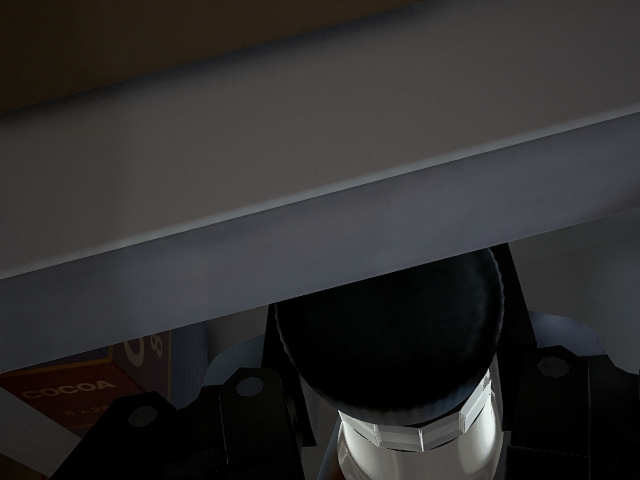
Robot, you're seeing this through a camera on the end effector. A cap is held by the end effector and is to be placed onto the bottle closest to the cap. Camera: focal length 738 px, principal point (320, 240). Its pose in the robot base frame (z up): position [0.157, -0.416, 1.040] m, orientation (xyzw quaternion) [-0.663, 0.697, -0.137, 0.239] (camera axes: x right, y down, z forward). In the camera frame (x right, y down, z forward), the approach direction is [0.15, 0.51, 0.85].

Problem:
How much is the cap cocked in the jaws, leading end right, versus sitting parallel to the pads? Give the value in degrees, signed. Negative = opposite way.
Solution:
0

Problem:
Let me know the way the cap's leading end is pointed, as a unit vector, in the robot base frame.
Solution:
[0.13, 0.00, -0.99]

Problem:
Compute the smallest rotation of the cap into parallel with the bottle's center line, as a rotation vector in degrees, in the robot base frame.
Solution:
[0, 8, 0]

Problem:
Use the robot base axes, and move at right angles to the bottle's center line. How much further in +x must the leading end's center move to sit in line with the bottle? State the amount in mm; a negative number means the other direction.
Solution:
-2.6

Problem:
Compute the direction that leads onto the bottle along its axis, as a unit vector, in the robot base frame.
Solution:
[0.00, 0.00, -1.00]

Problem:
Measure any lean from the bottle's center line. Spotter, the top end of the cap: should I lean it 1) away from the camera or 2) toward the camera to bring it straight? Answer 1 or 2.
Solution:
1

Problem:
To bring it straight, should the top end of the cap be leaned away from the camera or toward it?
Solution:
Lean it 8 degrees away from the camera.

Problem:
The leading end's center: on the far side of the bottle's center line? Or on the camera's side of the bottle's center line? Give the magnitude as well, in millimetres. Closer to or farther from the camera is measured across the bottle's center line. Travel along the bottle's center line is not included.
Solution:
Far side, 2.8 mm
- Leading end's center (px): (392, 318)
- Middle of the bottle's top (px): (405, 349)
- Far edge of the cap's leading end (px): (377, 223)
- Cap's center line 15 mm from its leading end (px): (386, 293)
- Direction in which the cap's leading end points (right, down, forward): [0.15, 0.39, 0.91]
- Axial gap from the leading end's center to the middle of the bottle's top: 9.4 mm
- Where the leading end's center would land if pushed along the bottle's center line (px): (395, 337)
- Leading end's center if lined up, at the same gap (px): (403, 330)
